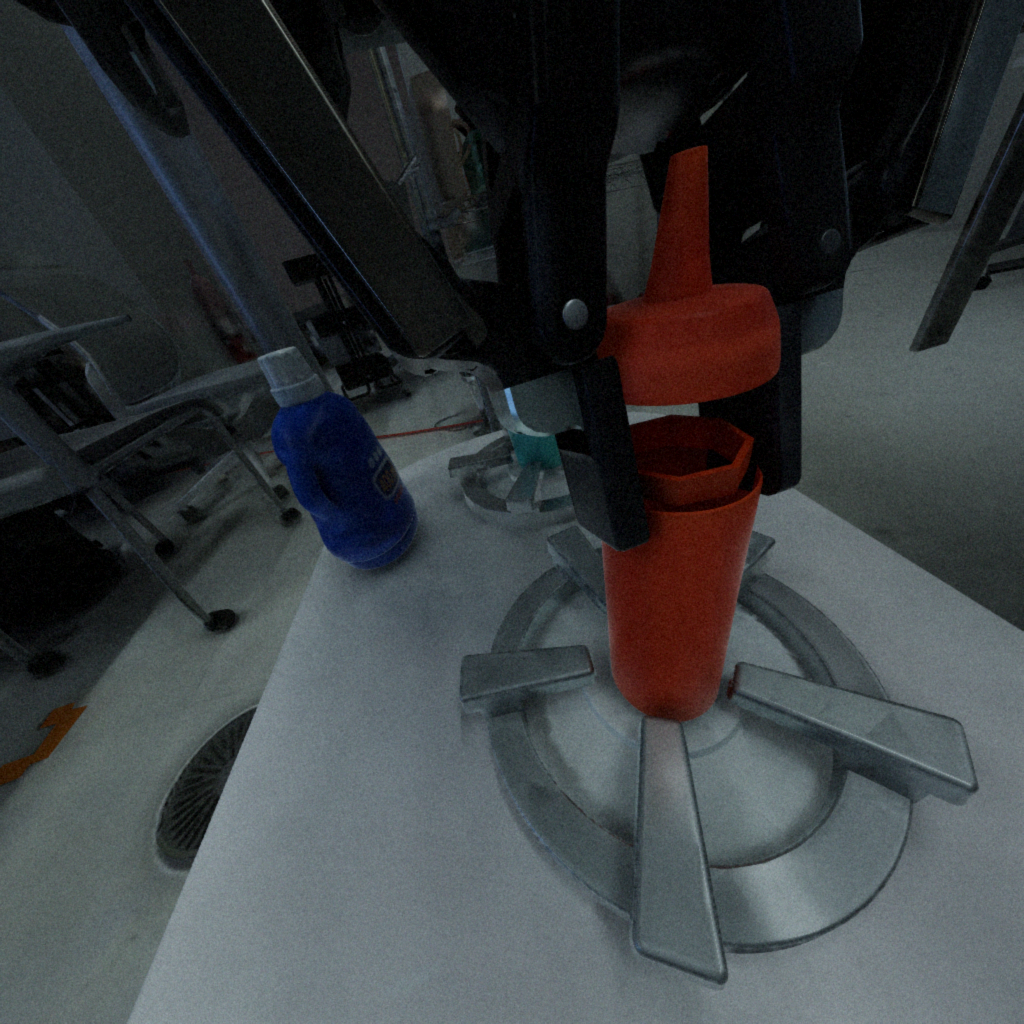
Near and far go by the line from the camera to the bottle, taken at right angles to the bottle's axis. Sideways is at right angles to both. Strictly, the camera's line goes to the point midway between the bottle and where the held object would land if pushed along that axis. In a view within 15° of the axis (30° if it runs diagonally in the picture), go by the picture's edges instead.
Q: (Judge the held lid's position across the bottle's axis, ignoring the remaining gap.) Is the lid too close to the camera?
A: No.

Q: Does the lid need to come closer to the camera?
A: Yes.

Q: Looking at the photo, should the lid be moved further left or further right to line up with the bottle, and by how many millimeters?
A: Further right, 1.6 mm

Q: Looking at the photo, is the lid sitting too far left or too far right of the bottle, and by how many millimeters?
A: Too far left, 1.6 mm
